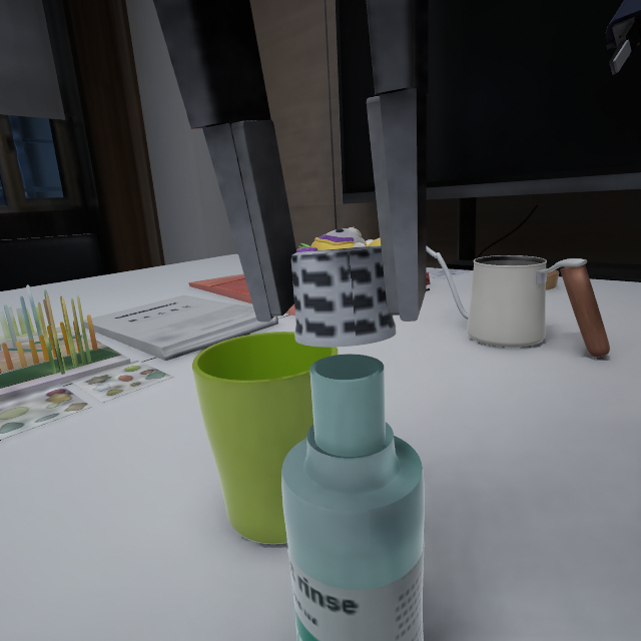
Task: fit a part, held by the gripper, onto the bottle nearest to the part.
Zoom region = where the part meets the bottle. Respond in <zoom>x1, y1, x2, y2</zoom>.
<zoom>240, 220, 430, 410</zoom>
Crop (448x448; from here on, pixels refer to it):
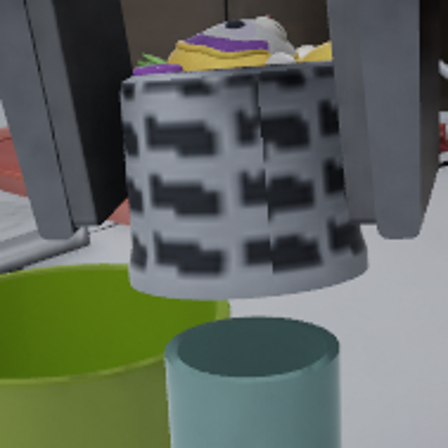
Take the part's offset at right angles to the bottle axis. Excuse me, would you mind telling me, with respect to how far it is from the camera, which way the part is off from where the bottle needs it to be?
Too far from the camera
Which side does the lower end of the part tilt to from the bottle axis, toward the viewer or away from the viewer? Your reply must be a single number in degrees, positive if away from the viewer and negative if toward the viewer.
-6
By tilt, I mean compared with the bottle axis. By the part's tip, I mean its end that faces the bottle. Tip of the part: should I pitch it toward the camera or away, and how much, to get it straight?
Away, 6°
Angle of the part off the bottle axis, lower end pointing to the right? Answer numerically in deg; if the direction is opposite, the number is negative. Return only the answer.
2
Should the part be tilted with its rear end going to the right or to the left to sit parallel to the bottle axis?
Right
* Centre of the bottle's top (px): (251, 346)
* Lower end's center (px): (248, 271)
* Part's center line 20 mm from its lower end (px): (235, 97)
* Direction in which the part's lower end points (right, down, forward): [0.08, 0.98, 0.17]
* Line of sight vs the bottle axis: 68 degrees
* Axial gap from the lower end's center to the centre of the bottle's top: 8 mm
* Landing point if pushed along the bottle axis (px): (251, 335)
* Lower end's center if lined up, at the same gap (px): (248, 281)
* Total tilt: 6 degrees
